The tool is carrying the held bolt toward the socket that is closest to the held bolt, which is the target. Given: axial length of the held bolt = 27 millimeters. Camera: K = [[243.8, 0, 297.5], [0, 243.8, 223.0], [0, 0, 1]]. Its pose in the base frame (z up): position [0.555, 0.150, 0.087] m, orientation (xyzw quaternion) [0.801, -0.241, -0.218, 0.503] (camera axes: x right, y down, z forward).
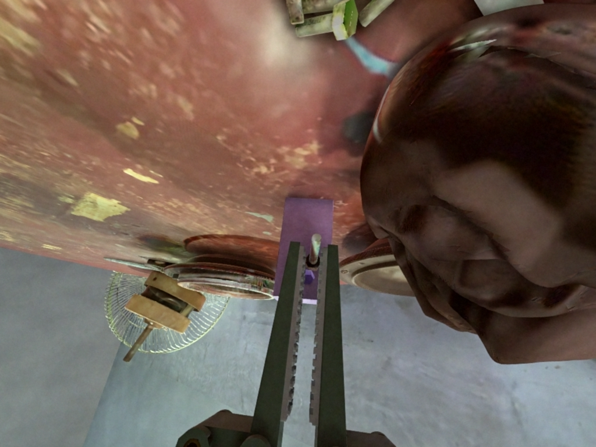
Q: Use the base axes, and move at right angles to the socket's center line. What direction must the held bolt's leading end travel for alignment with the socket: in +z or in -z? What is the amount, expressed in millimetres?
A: 1.9 mm +z
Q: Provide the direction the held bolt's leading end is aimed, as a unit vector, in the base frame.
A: [-0.57, -0.80, 0.19]
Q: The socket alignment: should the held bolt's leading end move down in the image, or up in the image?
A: down
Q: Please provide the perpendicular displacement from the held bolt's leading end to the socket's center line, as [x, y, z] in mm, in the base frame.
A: [-3.1, 2.1, 1.9]
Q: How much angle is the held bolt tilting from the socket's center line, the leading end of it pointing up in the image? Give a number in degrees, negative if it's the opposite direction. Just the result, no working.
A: -10
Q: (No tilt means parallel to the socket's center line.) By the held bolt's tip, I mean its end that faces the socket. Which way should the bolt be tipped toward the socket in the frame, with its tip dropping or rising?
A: rising
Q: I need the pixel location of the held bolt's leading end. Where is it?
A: [312, 263]
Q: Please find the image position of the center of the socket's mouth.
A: [306, 276]
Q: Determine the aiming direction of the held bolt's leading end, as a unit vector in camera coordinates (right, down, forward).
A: [0.01, 0.57, 0.82]
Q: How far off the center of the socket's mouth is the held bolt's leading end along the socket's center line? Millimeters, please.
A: Can't tell exactly from nearly end-on: probably 21 to 37 mm. A look from the side would help.
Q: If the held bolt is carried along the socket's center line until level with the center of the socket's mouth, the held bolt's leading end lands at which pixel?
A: [312, 274]
